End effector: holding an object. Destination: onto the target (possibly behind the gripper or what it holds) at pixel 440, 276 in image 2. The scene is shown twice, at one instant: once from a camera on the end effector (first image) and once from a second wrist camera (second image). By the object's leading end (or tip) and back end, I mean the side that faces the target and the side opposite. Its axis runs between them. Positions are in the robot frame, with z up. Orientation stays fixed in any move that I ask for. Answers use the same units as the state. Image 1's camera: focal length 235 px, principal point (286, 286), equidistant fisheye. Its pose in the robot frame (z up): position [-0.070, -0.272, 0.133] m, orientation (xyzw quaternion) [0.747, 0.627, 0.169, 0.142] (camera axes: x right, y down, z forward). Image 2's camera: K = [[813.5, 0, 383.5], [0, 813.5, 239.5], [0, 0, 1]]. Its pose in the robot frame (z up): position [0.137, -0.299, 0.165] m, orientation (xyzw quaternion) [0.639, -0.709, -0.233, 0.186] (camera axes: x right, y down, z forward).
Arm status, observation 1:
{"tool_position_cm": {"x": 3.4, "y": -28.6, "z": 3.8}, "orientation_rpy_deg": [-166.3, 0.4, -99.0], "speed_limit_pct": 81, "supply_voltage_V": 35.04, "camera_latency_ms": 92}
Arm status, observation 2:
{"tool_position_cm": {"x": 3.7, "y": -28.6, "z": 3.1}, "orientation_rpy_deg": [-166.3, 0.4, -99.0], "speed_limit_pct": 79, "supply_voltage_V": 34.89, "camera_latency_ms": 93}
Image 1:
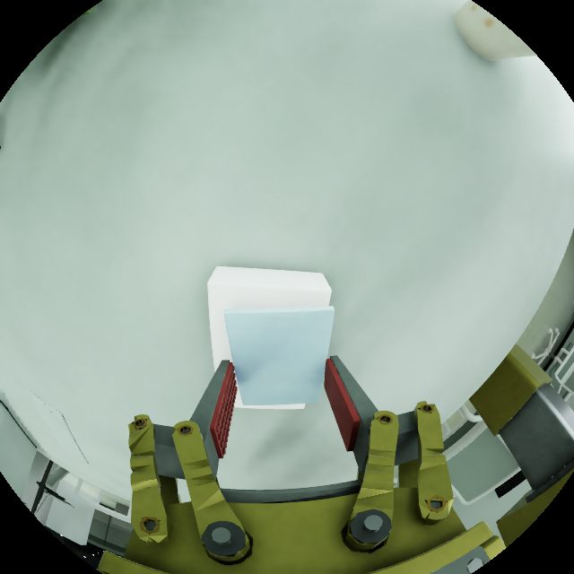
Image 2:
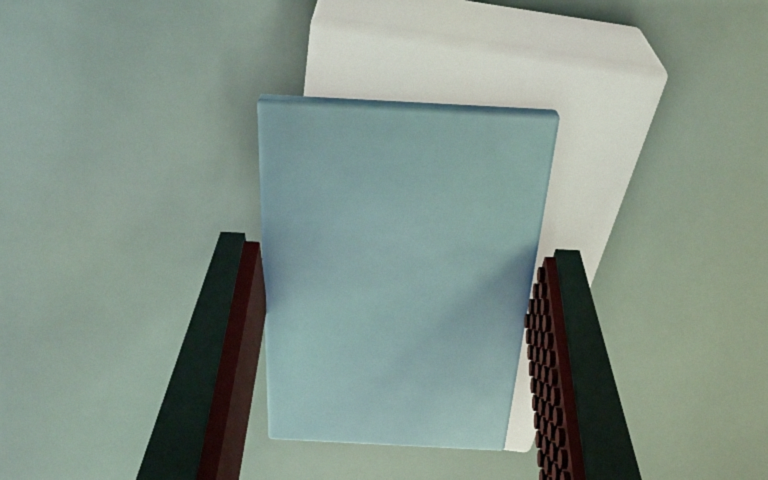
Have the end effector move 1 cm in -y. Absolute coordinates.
{"x": 3.7, "y": -29.6, "z": 3.1}
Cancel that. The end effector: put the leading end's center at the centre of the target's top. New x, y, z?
{"x": 3.7, "y": -29.5, "z": 2.7}
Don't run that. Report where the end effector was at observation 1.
{"x": 3.4, "y": -28.6, "z": 3.8}
